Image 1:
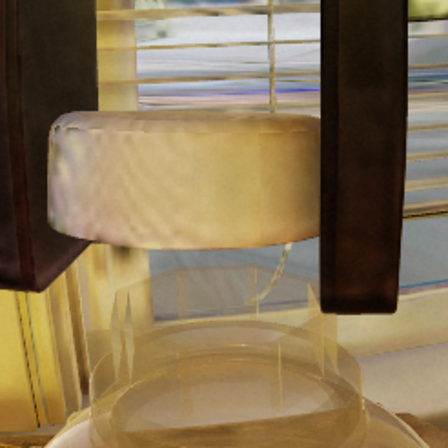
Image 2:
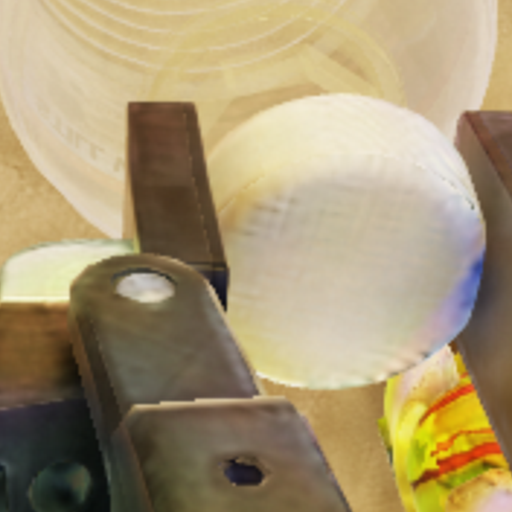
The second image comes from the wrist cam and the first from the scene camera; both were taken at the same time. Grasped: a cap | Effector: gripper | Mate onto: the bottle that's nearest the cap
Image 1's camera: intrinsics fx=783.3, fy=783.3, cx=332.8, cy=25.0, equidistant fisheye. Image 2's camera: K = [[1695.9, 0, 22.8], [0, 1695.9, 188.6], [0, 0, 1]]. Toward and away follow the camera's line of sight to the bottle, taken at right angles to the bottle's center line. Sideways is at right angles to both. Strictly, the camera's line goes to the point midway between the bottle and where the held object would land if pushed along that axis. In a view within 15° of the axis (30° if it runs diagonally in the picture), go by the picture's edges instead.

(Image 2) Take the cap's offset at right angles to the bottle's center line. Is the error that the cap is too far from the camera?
Yes
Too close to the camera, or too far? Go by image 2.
Too far.
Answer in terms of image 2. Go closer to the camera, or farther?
Closer.
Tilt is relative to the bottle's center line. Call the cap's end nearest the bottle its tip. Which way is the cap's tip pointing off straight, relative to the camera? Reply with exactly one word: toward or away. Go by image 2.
toward
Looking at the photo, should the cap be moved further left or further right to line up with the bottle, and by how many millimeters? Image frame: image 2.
Further left, 2 mm
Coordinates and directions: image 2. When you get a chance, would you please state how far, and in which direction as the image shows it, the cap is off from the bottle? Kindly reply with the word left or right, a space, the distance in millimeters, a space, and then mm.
right 2 mm
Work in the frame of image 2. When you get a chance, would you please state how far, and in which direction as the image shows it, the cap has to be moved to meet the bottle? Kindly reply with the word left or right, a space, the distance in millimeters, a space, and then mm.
left 2 mm
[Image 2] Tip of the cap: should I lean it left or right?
Left.
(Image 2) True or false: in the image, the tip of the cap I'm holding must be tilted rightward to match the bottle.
False
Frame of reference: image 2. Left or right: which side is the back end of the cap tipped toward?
Left
